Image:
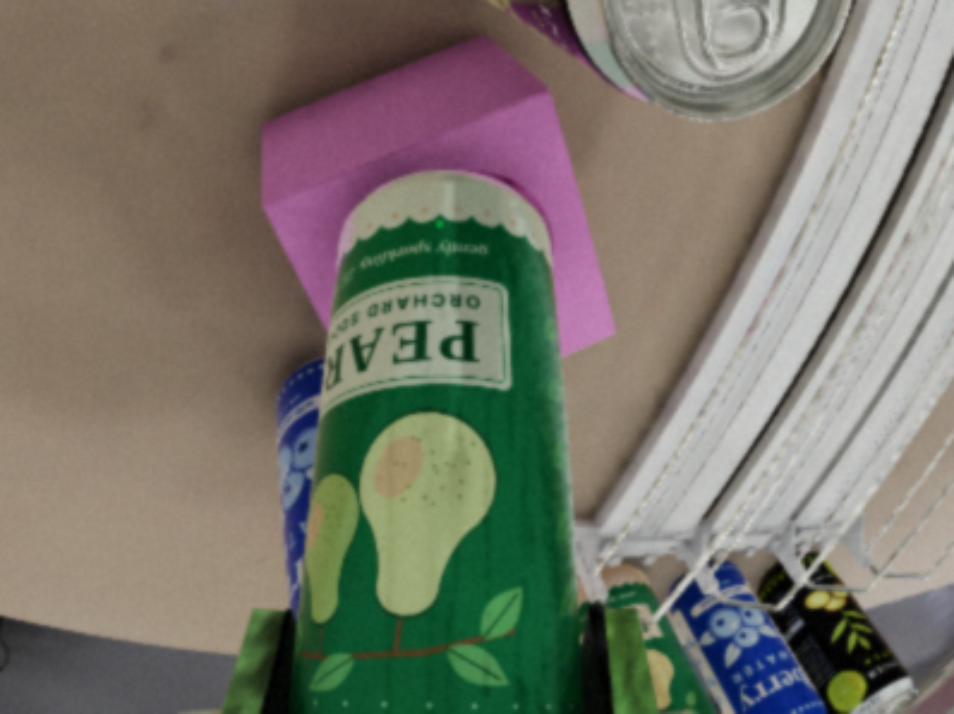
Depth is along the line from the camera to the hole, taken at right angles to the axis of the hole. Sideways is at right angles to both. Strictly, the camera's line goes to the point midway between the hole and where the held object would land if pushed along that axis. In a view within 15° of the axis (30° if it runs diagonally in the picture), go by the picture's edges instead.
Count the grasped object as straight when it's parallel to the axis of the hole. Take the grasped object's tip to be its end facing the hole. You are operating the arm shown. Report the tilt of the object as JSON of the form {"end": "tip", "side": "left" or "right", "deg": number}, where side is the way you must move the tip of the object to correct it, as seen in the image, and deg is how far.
{"end": "tip", "side": "left", "deg": 20}
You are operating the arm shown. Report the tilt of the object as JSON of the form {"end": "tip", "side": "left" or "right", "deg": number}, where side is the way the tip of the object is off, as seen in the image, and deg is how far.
{"end": "tip", "side": "right", "deg": 20}
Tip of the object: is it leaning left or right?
Right.
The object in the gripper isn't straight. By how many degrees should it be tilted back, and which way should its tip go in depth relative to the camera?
17°, tip away from the camera
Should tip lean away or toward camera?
away
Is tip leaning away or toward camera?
toward
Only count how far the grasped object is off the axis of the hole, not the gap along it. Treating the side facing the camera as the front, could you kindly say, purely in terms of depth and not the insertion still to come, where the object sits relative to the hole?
In front of it
